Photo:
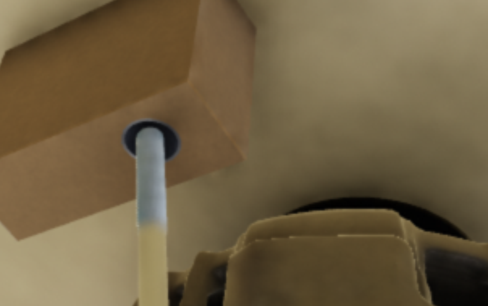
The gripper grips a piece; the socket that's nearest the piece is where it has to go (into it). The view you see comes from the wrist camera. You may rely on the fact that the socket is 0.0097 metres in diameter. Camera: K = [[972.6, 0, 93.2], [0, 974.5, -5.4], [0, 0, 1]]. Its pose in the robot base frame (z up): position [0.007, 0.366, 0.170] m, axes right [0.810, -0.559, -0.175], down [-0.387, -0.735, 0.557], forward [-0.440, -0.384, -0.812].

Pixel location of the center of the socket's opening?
(151, 141)
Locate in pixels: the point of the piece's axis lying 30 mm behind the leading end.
(152, 258)
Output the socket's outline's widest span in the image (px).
54 px
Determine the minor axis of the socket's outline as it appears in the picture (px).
40 px
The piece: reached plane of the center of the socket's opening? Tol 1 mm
yes
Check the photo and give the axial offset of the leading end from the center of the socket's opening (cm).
0.08 cm
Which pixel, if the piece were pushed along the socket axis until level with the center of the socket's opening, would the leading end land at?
(150, 132)
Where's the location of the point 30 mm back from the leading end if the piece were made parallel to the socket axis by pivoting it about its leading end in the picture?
(124, 267)
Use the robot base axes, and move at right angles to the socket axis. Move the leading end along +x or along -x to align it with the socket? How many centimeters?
-x, 0.10 cm
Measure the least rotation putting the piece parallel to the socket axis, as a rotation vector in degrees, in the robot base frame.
[-1, -9, 0]
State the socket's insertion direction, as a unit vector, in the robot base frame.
[0.00, 0.00, -1.00]
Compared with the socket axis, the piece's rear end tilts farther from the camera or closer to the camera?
closer
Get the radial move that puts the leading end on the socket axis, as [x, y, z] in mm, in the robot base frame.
[-1.0, -1.9, 0.0]
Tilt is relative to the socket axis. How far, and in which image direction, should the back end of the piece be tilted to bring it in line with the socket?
7.4° to the left
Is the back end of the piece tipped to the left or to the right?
right
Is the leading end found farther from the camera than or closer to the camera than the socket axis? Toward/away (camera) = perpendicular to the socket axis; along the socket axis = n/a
closer
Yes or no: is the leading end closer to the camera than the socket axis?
yes
